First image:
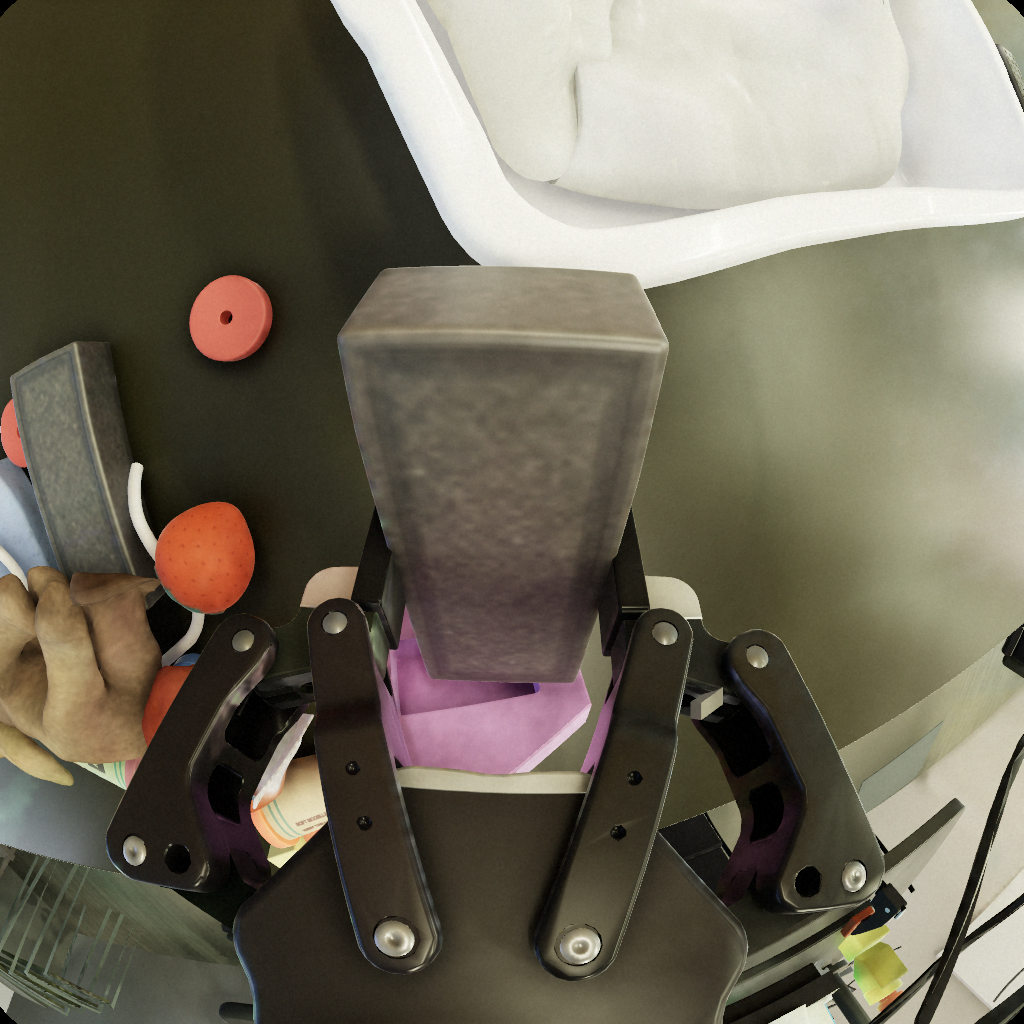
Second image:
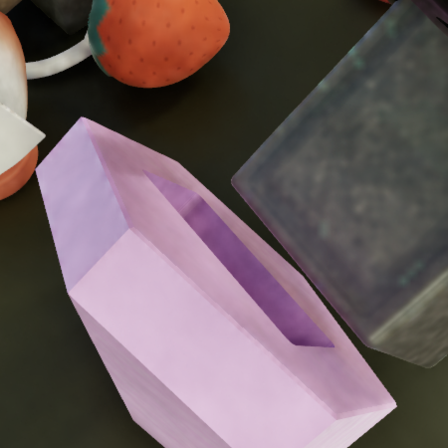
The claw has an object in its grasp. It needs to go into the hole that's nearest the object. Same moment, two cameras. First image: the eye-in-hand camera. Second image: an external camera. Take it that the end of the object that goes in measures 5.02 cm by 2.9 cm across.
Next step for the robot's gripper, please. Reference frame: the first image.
Tilt the object's rear end 3° away from the camera, pivoting on its leading end. Turn it 13° counterclockwise, as seen from its rear end. Move the object 1.59 cm left. Then push it straight in.

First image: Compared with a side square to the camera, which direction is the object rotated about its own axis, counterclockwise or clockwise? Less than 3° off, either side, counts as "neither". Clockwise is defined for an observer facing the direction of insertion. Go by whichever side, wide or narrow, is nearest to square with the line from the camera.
neither
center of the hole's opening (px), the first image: (461, 667)
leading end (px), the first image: (503, 646)
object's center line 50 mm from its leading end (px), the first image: (503, 563)
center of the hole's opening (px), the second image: (237, 257)
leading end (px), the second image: (321, 272)
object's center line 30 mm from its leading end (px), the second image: (427, 171)
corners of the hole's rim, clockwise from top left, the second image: (140, 168), (197, 192), (337, 347), (292, 345)
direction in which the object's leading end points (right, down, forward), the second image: [-0.60, 0.73, 0.33]
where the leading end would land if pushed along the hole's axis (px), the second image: (282, 308)
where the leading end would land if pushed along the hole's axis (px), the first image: (503, 661)
